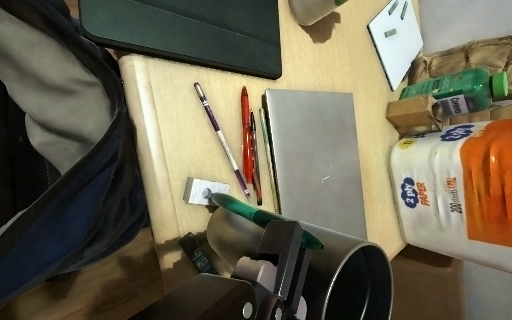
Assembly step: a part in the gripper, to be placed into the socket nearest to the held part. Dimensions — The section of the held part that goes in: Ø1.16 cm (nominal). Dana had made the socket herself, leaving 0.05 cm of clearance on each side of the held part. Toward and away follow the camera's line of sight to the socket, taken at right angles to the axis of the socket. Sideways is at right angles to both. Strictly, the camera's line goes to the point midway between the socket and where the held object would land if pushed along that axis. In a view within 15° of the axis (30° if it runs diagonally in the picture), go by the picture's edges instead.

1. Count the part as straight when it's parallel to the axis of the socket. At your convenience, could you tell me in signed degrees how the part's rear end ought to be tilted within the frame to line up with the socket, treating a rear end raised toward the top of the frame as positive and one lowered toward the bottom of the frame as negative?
+2°

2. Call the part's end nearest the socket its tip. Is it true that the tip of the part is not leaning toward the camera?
No

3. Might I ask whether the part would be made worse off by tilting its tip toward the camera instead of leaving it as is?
Yes

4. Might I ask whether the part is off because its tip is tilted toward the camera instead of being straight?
Yes
